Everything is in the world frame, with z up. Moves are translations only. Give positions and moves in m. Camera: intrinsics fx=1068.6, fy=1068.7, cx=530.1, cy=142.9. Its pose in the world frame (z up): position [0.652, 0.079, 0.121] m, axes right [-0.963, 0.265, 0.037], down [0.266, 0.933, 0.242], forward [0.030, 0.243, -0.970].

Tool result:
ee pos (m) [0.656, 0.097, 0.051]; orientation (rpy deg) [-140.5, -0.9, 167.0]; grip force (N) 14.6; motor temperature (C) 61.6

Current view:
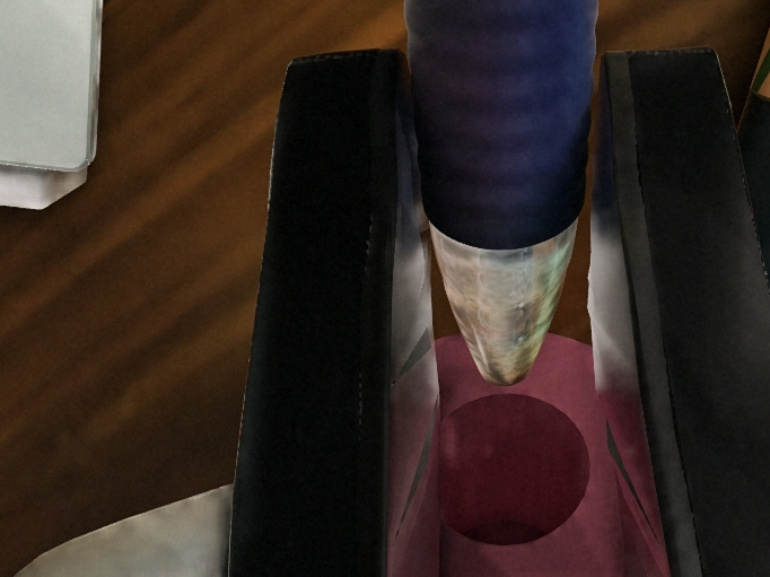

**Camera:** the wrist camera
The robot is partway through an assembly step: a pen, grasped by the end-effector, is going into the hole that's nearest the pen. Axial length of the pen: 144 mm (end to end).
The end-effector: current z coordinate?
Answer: 0.051
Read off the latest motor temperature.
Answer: 61.6 C
